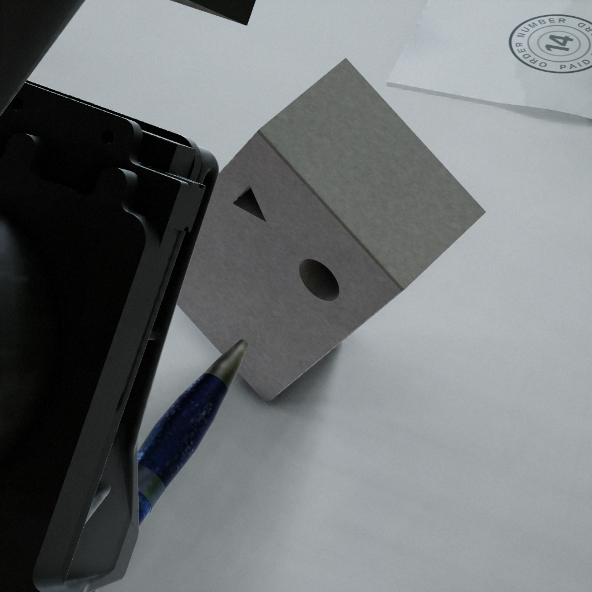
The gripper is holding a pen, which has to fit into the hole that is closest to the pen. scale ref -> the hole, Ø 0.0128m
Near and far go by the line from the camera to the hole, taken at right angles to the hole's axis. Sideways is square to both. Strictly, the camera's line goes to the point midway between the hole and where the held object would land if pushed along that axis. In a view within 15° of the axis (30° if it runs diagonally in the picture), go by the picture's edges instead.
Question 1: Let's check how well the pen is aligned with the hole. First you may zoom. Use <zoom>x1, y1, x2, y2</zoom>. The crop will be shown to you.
<zoom>60, 160, 350, 450</zoom>
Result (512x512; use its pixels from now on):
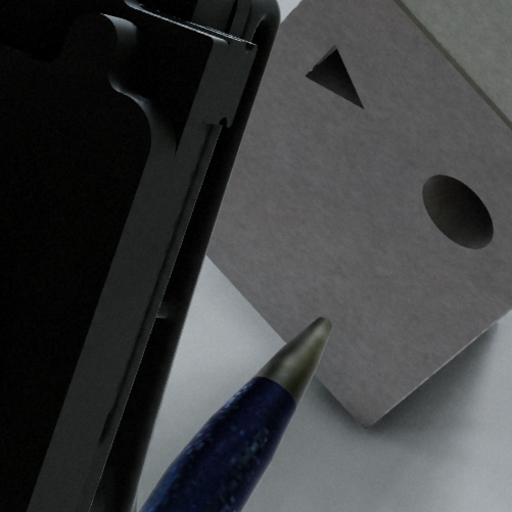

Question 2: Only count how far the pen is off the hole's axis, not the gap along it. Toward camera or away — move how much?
7.7 mm away from the camera.

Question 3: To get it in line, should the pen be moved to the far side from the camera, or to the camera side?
To the far side from the camera, 7.7 mm.

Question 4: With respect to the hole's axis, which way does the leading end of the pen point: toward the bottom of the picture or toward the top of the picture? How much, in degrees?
Up, 10°

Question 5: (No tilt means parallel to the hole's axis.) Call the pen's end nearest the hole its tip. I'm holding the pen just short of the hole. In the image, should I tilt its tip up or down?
Down

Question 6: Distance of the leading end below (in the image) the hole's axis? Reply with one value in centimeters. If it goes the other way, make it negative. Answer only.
-0.10

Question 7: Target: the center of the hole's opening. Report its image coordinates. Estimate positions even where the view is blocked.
x=457, y=212

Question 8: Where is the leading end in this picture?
x=325, y=323

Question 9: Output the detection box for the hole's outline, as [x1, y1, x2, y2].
[422, 174, 493, 249]

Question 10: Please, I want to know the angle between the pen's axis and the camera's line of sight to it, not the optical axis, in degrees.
59°

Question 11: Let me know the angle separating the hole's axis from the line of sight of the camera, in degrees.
55°

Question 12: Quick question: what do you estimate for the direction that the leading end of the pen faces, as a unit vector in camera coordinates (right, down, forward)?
[0.49, -0.69, 0.54]

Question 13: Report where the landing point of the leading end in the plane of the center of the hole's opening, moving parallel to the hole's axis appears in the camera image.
x=475, y=186
